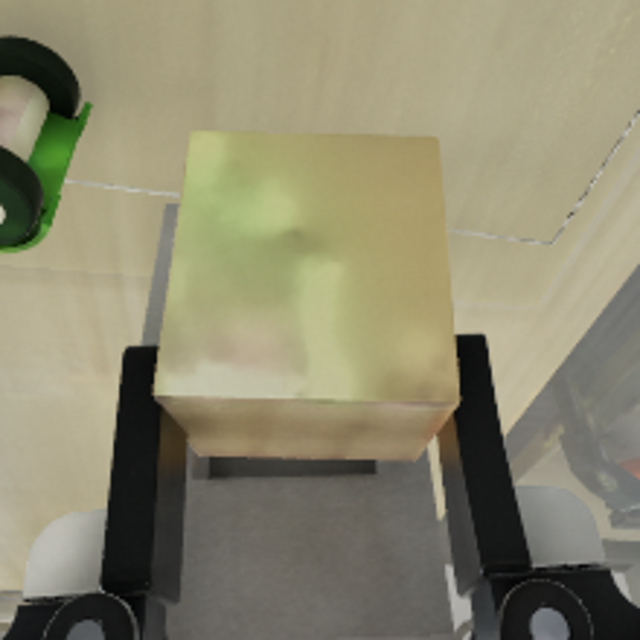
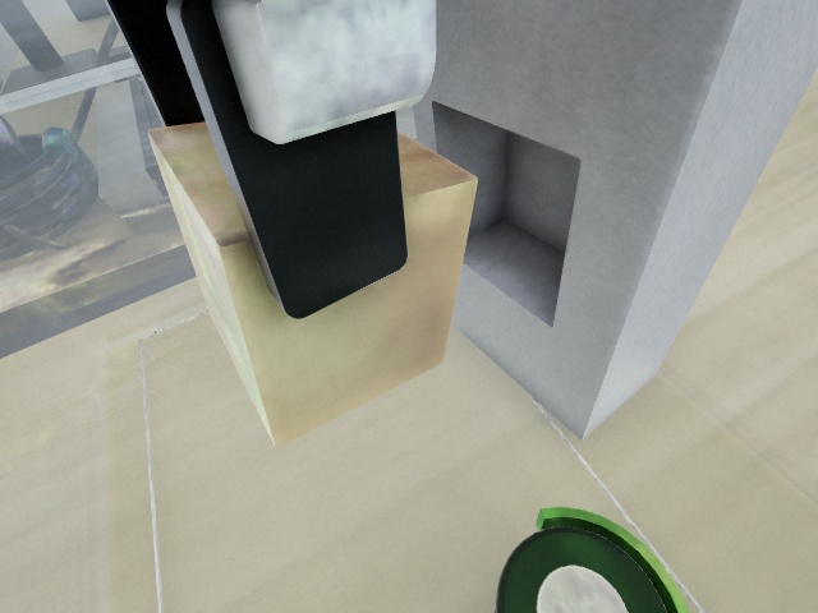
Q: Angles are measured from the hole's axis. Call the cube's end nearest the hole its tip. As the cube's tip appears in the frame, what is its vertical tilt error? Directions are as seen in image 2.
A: Tip tilted down

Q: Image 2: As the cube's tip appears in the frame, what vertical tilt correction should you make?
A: Tip tilted up

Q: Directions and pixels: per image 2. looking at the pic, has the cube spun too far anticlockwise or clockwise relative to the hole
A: clockwise

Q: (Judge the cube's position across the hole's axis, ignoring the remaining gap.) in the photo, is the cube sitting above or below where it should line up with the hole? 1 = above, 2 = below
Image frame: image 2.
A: 1

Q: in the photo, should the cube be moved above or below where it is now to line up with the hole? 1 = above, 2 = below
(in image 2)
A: 2

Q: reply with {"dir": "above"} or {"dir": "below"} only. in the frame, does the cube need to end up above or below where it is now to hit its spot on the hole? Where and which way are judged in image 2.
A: {"dir": "below"}

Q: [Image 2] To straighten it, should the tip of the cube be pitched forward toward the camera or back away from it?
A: The tip should be pitched forward toward the camera.

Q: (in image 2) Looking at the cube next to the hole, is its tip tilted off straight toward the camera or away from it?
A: Its tip is tilted off away from the camera.

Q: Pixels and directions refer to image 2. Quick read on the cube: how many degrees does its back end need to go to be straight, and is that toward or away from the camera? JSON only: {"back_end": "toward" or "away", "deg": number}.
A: {"back_end": "away", "deg": 9}
